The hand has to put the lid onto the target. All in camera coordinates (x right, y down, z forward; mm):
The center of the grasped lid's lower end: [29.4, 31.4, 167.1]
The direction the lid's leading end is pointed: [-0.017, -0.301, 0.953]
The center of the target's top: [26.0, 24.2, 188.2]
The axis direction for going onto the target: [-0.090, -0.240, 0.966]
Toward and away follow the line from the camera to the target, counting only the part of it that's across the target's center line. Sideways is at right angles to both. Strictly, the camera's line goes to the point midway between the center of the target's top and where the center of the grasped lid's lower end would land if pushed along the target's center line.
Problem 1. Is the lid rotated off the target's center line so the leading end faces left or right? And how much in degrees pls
5 deg right

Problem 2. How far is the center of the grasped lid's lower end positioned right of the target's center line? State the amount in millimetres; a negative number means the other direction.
0

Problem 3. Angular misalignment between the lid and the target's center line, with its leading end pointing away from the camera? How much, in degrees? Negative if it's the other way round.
-1

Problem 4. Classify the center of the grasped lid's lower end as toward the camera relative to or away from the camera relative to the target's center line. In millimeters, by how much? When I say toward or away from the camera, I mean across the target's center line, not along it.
2 mm away
